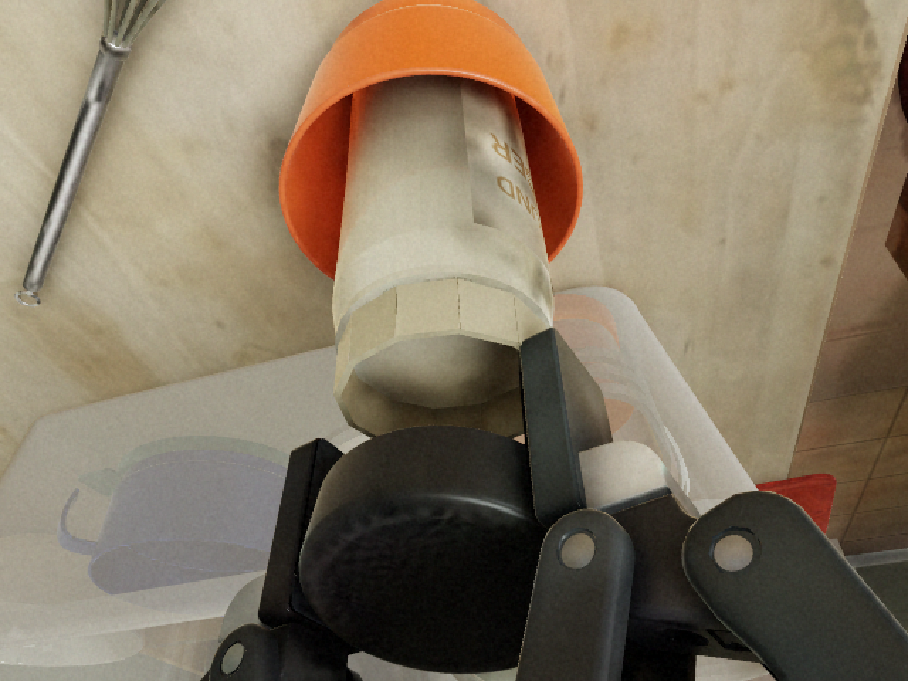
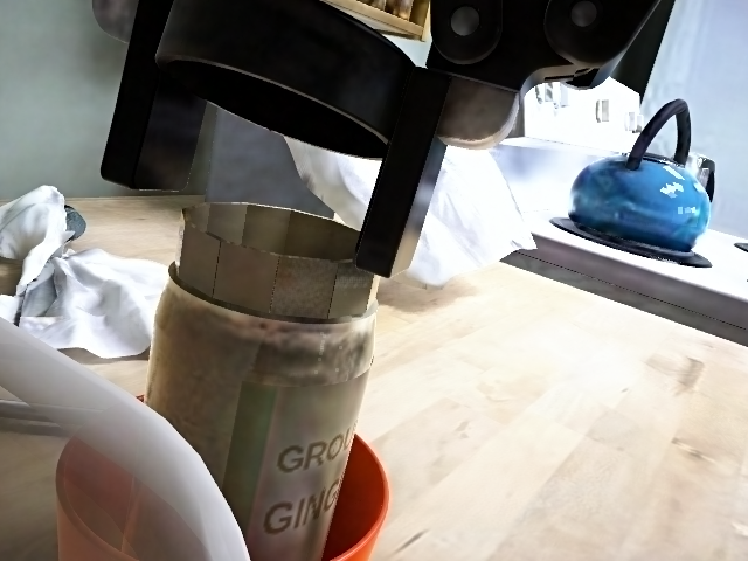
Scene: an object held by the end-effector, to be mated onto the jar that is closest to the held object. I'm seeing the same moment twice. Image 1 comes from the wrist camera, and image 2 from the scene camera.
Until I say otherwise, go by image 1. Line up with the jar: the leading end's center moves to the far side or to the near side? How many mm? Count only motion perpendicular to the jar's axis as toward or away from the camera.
6.2 mm to the near side
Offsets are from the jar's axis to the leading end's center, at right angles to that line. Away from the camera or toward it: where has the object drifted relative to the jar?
Away from it
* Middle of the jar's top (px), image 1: [446, 400]
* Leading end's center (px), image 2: [280, 117]
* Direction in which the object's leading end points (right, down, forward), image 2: [-0.32, 0.95, 0.03]
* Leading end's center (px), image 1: [451, 522]
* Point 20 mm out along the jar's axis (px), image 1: [449, 494]
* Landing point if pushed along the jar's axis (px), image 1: [447, 417]
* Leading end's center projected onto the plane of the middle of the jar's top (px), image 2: [261, 228]
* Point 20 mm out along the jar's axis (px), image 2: [303, 133]
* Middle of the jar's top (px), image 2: [286, 229]
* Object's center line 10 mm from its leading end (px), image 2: [297, 67]
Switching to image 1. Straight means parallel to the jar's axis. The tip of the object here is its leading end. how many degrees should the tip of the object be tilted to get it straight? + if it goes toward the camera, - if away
+15°
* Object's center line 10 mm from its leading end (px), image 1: [446, 570]
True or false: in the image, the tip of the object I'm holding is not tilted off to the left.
True
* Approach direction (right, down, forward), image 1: [-0.03, -0.78, 0.63]
